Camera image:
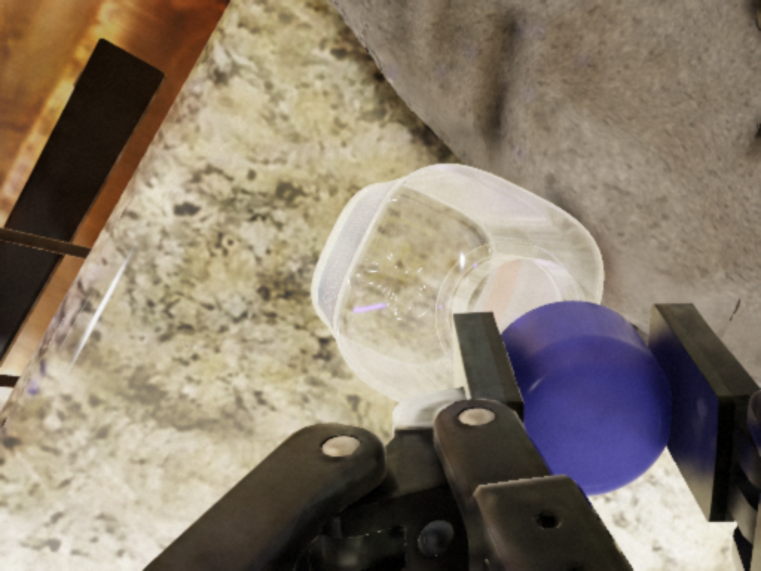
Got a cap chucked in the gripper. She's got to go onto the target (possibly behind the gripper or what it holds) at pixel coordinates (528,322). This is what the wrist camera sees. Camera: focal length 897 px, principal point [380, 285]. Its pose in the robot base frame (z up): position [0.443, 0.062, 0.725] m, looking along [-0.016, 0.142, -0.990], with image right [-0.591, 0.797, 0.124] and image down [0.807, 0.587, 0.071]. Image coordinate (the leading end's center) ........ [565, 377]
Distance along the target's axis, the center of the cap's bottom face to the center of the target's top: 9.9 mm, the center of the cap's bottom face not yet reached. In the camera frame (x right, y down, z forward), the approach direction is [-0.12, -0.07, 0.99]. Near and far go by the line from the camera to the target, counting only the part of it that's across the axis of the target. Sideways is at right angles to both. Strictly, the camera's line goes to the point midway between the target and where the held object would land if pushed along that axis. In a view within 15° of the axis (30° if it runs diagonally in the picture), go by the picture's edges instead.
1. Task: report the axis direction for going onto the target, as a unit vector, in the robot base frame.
[0.00, 0.00, -1.00]
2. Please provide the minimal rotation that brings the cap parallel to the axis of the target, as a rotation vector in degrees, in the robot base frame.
[4, -16, 0]
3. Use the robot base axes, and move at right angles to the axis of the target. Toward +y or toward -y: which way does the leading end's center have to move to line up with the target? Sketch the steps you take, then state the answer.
Move toward the bottom of the picture ≈ -6.6 mm, along [0.98, 0.20, 0.00]
Move further from the camera ≈ -8.1 mm, along [-0.20, 0.98, 0.00]
y: -6.6 × 0.2 + -8.1 × 0.98 = -9.3 mm
=> -y
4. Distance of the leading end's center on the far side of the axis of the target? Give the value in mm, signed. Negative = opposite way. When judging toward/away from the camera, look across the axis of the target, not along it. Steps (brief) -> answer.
Leading end at [565, 377], target at [528, 322]
Gap along the axis ≈ 9.9 mm
Pushed straight on, it lands at [549, 368]
Its miss has a component of 39.0 px further from the camera
Scale that way ≈ 4.84 px/mm
Offset = 39.0 / 4.84 = 8.1 mm
=> +8.1
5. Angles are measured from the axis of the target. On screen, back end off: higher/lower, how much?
Lower, 17°
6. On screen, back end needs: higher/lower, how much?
Higher, 17°
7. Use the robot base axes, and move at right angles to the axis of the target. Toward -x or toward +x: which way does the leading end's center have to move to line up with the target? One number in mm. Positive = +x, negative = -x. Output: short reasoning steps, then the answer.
Move toward the bottom of the picture ≈ -6.6 mm, along [0.98, 0.20, 0.00]
Move further from the camera ≈ -8.1 mm, along [-0.20, 0.98, 0.00]
x: -6.6 × 0.98 + -8.1 × -0.2 = -4.8 mm
=> -4.8
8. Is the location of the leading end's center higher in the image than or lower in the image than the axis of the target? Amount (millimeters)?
6.6 mm lower
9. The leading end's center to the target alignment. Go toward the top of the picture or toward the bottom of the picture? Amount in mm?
6.6 mm up
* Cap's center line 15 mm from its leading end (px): [583, 414]
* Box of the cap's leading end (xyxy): [483, 299, 648, 450]
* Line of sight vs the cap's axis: 28 degrees
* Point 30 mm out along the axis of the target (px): [580, 342]
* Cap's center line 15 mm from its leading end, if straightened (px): [594, 392]
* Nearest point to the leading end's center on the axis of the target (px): [543, 328]
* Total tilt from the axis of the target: 17 degrees
